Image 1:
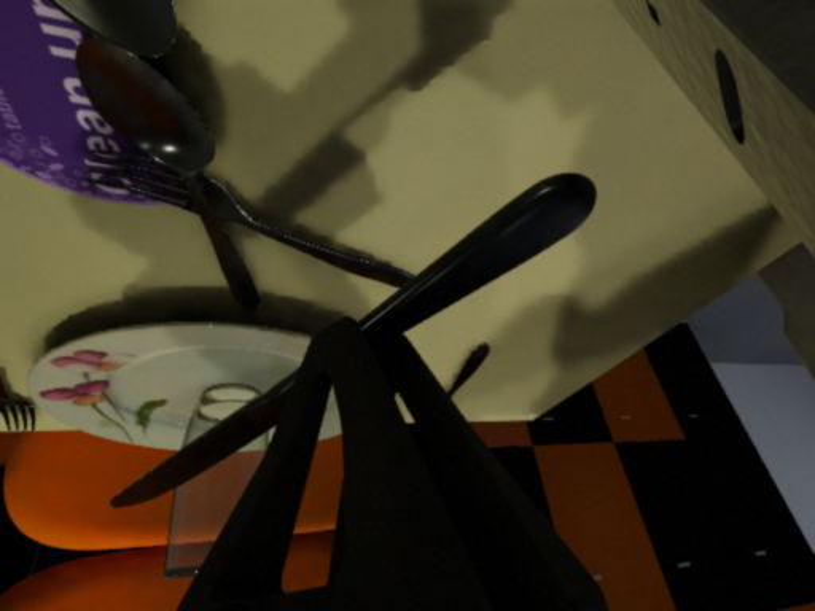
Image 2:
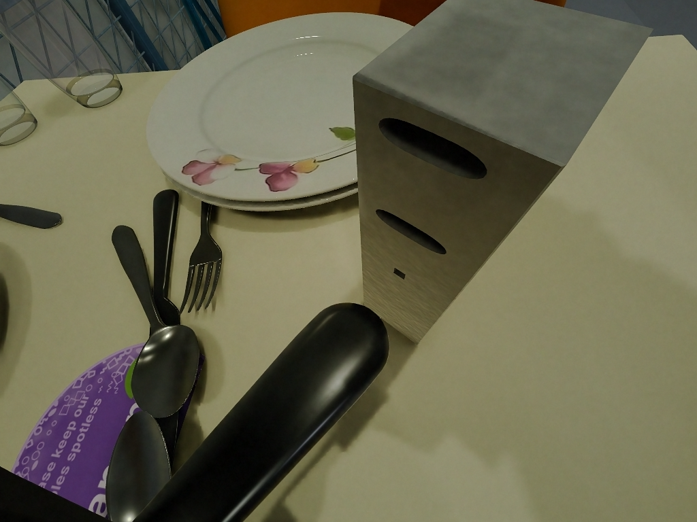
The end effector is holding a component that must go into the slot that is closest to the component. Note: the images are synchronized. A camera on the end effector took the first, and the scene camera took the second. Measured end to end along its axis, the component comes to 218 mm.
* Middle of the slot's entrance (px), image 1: (730, 101)
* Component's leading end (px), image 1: (593, 183)
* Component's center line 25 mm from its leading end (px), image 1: (495, 251)
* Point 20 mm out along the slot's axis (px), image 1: (612, 172)
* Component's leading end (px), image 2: (373, 311)
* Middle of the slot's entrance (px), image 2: (409, 231)
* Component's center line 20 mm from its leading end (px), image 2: (320, 372)
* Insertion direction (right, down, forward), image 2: [0.63, -0.71, 0.32]
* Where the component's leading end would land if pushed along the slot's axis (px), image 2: (423, 248)
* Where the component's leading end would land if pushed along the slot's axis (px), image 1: (722, 106)
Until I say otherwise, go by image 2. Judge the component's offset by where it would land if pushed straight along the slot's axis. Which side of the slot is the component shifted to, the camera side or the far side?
The far side, 2.9 mm.
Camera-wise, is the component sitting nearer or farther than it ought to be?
farther
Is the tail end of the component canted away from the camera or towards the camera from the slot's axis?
Towards
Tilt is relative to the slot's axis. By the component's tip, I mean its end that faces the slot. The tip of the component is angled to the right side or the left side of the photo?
It is angled to the right side.
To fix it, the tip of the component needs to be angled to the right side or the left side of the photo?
It needs to be angled to the left side.
